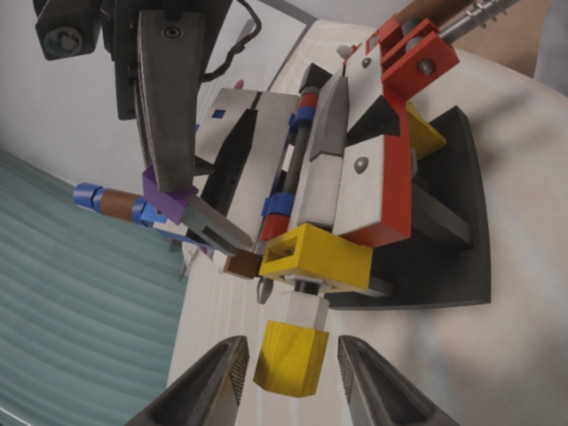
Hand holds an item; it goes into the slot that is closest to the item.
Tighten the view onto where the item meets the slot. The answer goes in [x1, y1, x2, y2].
[20, 50, 310, 340]
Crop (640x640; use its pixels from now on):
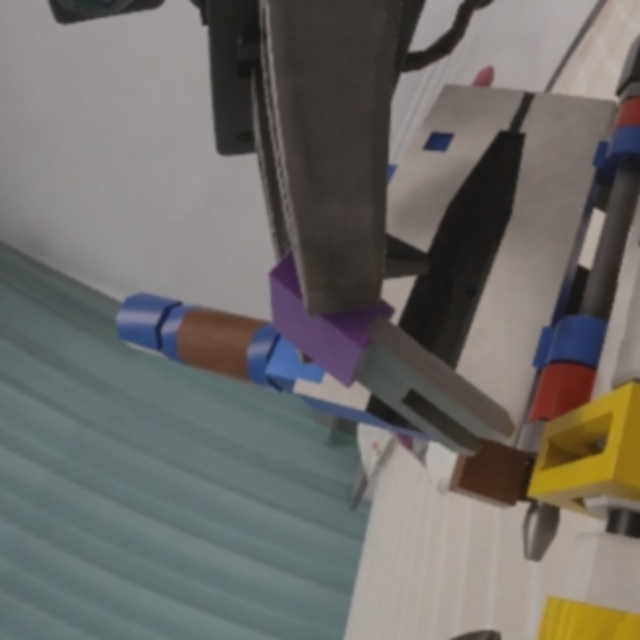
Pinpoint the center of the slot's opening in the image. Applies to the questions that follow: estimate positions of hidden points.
[572, 444]
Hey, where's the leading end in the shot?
[491, 444]
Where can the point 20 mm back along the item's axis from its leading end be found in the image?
[392, 370]
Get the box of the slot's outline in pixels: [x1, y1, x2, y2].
[539, 411, 613, 471]
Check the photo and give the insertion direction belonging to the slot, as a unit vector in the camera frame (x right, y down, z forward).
[0.87, 0.37, 0.33]
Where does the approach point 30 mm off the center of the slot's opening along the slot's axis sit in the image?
[398, 377]
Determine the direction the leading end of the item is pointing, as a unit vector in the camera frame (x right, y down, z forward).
[0.77, 0.60, 0.21]
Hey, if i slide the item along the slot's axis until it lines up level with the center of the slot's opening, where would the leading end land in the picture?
[555, 467]
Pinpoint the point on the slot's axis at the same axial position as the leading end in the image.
[507, 419]
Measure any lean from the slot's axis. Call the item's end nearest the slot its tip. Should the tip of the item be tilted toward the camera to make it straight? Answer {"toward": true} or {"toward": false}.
{"toward": false}
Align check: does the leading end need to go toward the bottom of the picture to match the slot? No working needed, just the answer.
No
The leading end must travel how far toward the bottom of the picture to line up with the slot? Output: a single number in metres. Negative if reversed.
-0.005
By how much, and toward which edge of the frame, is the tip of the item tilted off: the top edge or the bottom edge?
16° toward the bottom edge
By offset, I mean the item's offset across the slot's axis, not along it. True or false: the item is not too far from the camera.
False
